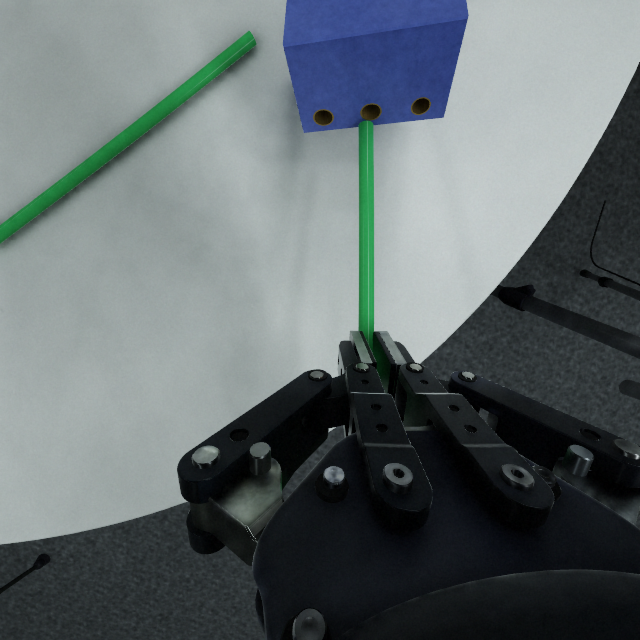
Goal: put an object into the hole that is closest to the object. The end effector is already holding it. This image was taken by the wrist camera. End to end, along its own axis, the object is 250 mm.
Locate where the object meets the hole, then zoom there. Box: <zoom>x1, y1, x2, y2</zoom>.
<zoom>300, 90, 400, 190</zoom>
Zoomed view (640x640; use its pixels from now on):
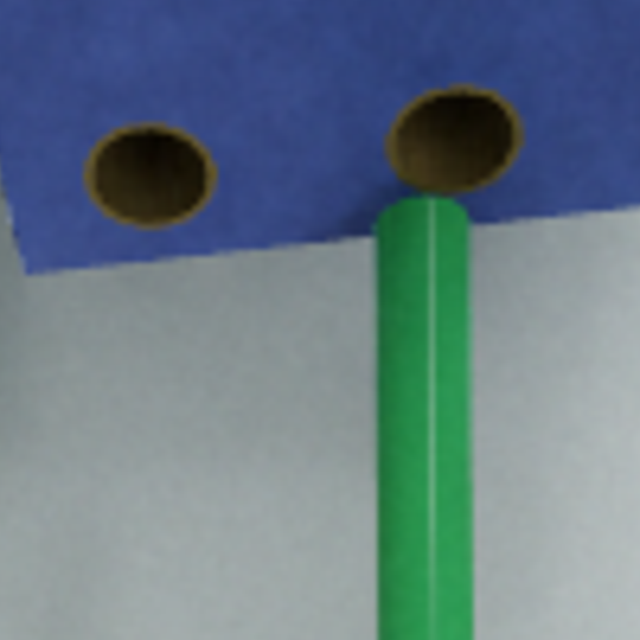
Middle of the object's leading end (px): (422, 227)
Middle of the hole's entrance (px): (453, 141)
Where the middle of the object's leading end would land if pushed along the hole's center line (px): (421, 206)
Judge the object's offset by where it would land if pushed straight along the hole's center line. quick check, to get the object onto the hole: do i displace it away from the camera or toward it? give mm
toward the camera, 6.0 mm
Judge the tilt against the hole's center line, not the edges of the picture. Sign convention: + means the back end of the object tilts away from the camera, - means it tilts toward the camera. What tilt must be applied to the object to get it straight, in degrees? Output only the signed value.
-11
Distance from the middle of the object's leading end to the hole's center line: 6.7 mm
